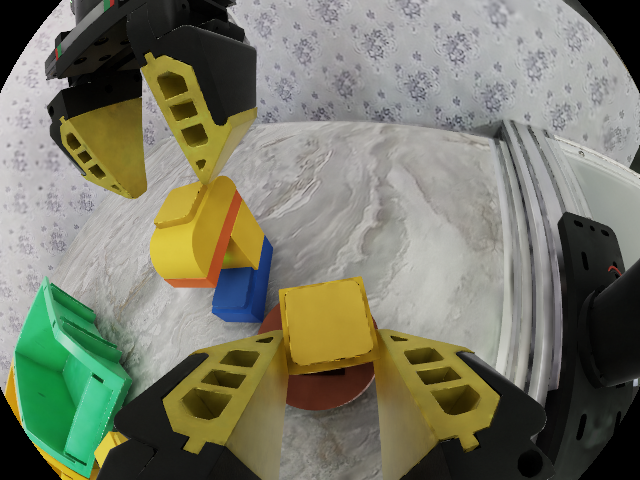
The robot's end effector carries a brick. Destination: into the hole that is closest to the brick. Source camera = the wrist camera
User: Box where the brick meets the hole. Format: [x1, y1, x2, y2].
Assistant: [240, 250, 410, 420]
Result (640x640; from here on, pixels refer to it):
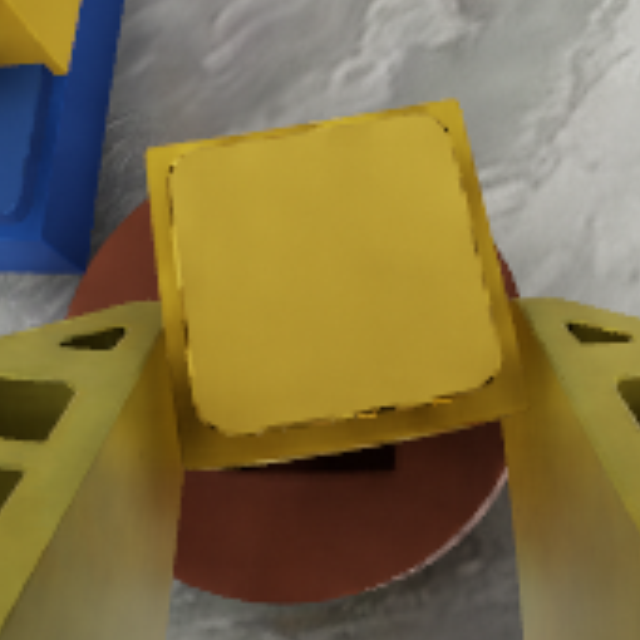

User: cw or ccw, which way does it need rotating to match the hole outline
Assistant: cw

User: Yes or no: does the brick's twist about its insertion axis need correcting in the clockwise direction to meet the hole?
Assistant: Yes

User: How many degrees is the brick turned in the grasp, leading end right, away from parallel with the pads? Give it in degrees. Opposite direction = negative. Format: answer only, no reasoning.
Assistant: 0

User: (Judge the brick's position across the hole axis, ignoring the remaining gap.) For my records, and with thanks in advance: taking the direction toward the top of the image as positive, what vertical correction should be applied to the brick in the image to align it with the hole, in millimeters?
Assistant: -1.4 mm

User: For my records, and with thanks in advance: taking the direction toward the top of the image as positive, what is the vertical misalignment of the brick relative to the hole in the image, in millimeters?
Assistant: +1.4 mm

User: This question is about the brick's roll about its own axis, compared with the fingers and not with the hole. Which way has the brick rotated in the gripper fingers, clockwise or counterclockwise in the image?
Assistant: Counterclockwise

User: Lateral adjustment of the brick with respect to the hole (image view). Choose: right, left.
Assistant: Left

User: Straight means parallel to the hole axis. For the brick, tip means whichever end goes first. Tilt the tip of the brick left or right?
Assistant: Right

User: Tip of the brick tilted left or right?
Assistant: Left

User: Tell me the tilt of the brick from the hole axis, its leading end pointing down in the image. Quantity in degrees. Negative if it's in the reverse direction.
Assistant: -6

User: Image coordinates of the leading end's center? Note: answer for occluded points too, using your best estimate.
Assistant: (332, 334)

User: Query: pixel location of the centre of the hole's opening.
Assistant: (278, 361)

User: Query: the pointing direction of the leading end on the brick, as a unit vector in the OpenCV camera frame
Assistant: [0.04, 0.52, 0.85]

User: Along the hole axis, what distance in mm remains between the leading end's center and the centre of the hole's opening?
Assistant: 8.7 mm

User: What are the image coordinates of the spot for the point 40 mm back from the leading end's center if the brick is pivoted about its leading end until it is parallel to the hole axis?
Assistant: (253, 235)

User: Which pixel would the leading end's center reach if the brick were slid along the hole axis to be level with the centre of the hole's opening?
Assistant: (343, 348)
